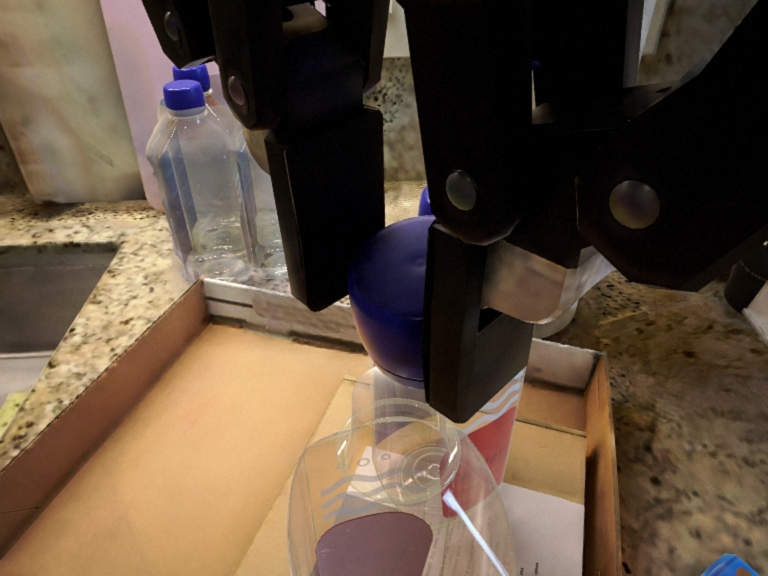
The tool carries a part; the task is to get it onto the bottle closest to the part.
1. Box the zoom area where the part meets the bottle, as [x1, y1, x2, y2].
[290, 190, 600, 500]
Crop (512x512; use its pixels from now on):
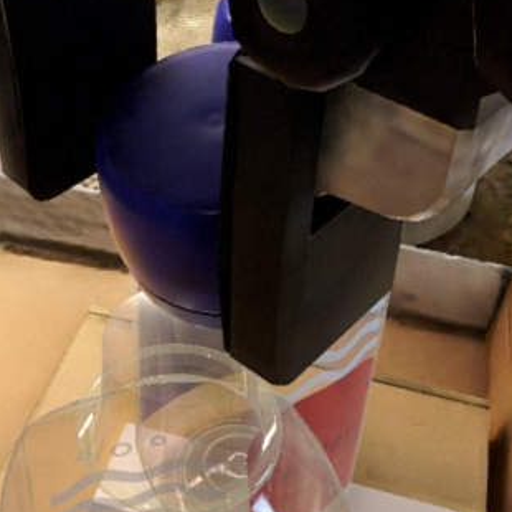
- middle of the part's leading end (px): (239, 234)
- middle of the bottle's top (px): (180, 339)
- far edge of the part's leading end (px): (236, 149)
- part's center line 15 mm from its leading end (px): (223, 158)
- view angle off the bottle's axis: 43.0°
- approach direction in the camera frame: [0.00, 0.81, 0.58]

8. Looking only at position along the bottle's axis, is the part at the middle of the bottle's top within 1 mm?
no
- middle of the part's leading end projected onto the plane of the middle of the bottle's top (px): (232, 338)

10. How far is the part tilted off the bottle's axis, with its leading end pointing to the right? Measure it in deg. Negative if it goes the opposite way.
9.9

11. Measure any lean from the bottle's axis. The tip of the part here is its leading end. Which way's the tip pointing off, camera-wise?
Away from the camera.

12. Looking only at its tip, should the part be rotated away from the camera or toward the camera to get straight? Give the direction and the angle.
Toward the camera, 13.1°

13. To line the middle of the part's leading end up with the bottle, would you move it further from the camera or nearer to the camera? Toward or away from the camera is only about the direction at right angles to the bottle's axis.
nearer
